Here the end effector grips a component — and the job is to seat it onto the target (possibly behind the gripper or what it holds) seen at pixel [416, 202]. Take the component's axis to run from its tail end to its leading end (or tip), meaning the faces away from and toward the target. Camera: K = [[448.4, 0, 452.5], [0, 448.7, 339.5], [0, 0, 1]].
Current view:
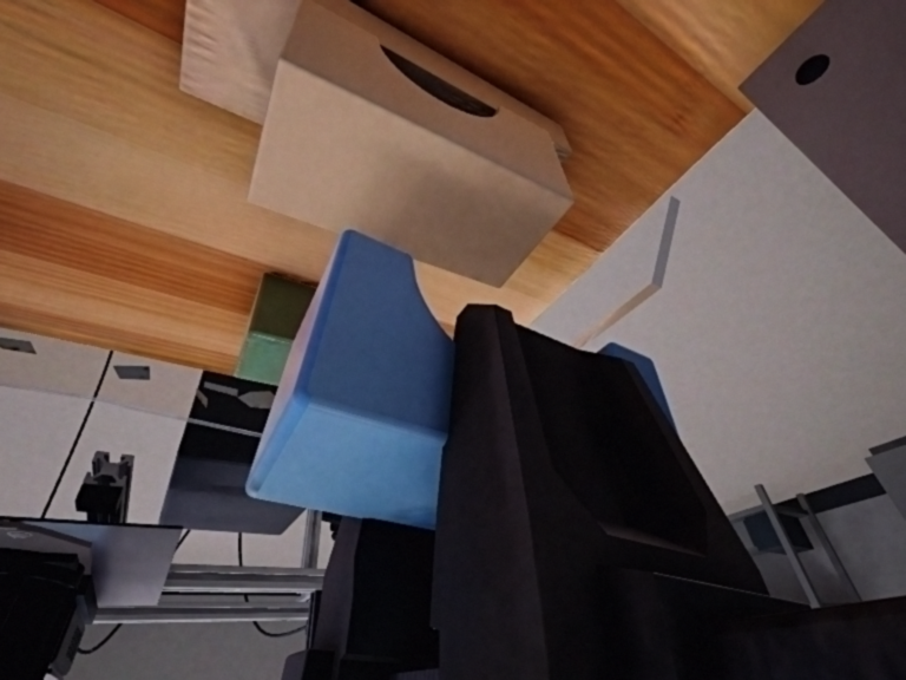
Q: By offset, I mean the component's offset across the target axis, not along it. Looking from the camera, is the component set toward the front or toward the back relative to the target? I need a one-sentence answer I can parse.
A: It is set toward the back.

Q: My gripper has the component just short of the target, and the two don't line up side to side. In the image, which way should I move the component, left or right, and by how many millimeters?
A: Left, 9 mm

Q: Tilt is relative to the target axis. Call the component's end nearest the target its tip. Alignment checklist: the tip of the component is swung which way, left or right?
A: right

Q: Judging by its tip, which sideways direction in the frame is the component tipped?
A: Right

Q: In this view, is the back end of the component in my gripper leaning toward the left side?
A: Yes

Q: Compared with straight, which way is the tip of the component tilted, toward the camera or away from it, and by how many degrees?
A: Away from the camera, 3.3°
